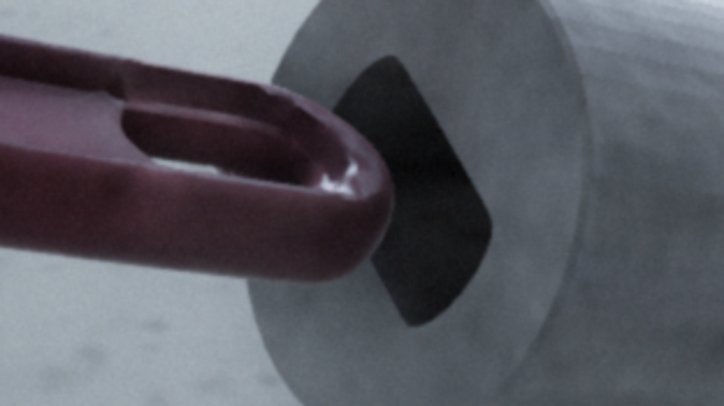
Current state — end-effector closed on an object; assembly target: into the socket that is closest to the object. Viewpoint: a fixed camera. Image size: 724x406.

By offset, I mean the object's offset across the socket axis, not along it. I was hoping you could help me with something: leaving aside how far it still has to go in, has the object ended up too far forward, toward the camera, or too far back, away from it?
back

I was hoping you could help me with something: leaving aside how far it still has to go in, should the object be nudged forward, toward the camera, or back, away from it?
forward

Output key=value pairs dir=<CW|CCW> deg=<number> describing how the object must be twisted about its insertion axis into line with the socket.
dir=CW deg=8

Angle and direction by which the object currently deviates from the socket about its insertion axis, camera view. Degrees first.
8° counterclockwise

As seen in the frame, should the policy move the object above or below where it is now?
Above
